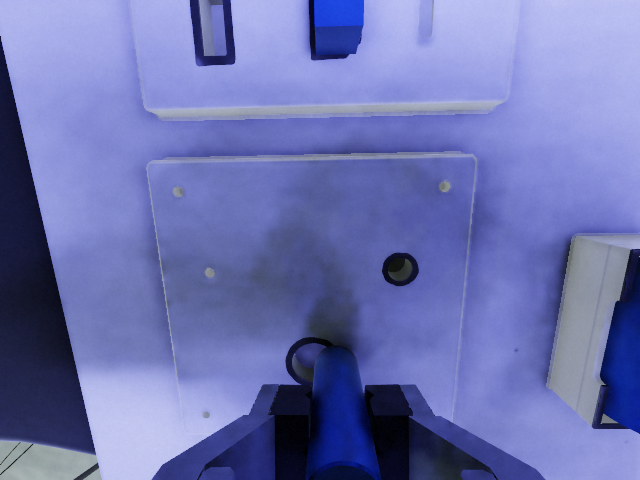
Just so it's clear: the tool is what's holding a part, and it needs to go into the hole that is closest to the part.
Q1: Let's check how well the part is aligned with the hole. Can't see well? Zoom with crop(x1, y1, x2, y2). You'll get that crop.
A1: crop(180, 230, 430, 480)
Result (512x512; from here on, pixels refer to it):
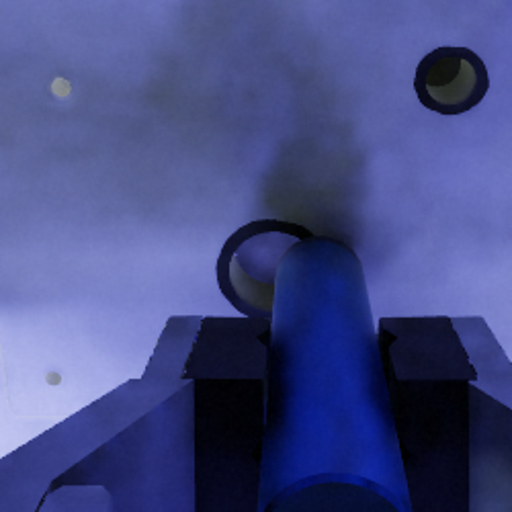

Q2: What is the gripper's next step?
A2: Tilt the part's rear end 6° to the far side, pivoting on its leading end. Shift the part 8.5 mm left and 1.2 mm to the far side. Then push it straight in.
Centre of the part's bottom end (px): [319, 276]
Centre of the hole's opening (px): [274, 272]
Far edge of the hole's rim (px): [274, 312]
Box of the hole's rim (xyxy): [229, 232, 319, 311]
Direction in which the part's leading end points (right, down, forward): [0.03, -0.10, 0.99]
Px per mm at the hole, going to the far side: 4.7
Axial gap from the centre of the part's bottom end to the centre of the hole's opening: 2.8 mm
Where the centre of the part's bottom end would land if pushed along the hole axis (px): [319, 267]
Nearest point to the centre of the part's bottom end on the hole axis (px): [273, 282]
